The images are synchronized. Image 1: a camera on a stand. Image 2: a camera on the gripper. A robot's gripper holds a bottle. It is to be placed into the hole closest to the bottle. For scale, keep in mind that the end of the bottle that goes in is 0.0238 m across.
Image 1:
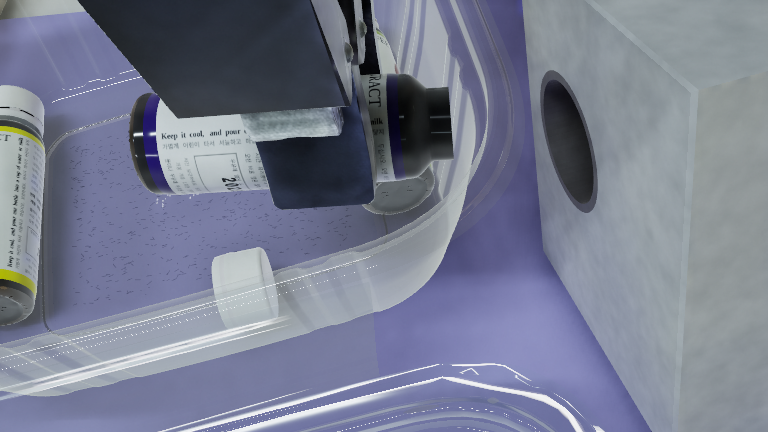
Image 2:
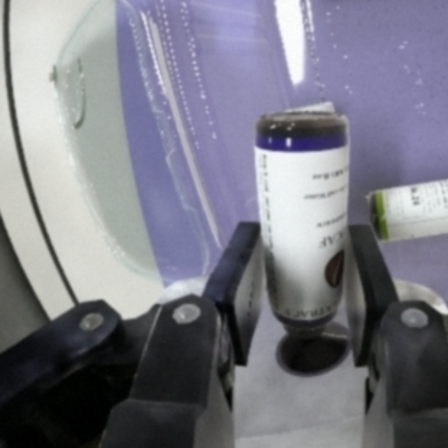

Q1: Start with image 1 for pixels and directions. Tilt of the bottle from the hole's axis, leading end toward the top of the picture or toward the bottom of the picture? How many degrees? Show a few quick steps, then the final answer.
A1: Leading end at (451, 123)
50 mm back along its center line: (230, 139)
If it were straight, that would be at (231, 183)
The difference has a component of 45.4 px toward the top of the picture
At about 4.54 px/mm, that's 45.4 / 4.54 = 10.0 mm
Its rear end leans asin(10.0 / 50) = 12° that way, so its leading end points toward the bottom of the picture
Final answer: 12° down

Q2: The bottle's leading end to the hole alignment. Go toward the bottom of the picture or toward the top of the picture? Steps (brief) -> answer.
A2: Leading end at (451, 123), hole at (567, 142)
Gap along the axis ≈ 25.3 mm
Pushed straight in, it lands at (561, 93)
Its miss has a component of 48.7 px toward the top of the picture
Scale that way ≈ 4.44 px/mm
Offset = 48.7 / 4.44 = 11.0 mm
Final answer: Down

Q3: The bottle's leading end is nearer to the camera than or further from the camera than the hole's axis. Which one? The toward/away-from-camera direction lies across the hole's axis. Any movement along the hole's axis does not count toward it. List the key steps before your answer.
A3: Image 1: leading end at (451, 123), hole at (567, 142)
Image 2: leading end at (305, 322), hole at (313, 346)
Let g be the gap along the axis, d the offset away from image 1's camera, and s the offset downward in image 1
s ≈ -11.0 mm
In image 1 it looks 22.8 mm out along the axis: 0.96 g + 0.29 d + 0.01 s = 22.8
In image 2 it looks 0.5 mm across the axis (right is positive): 0.9 d - 0.44 s = 0.5
Solving: g = 25.3 mm, d = -4.8 mm
Final answer: Nearer

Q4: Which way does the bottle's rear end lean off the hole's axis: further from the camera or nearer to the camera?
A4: Further
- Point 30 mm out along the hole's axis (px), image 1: (441, 177)
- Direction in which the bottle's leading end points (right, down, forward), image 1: [0.99, -0.06, -0.08]
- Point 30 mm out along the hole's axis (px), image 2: (293, 294)
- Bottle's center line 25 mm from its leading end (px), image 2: (304, 265)
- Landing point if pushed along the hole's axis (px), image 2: (321, 365)
